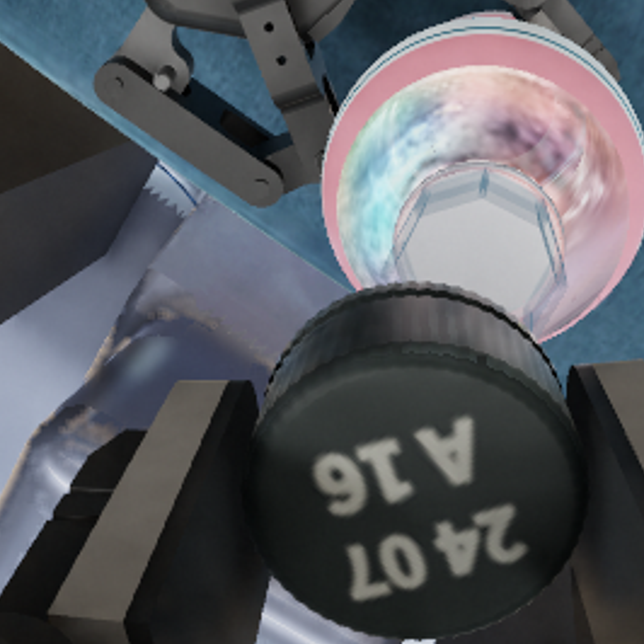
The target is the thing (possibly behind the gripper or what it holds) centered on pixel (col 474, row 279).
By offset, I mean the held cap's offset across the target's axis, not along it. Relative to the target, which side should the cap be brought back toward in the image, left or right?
Right
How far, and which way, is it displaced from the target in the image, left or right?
3.9 mm left
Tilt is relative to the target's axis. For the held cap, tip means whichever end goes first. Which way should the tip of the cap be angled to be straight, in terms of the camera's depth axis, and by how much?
Toward the camera, 4.4°
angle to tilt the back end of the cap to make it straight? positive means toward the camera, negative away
-4.4°
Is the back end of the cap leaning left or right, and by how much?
Right, 6.0°
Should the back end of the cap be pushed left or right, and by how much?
Left, 6.0°
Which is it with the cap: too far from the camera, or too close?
Too far from the camera, 5.4 mm.
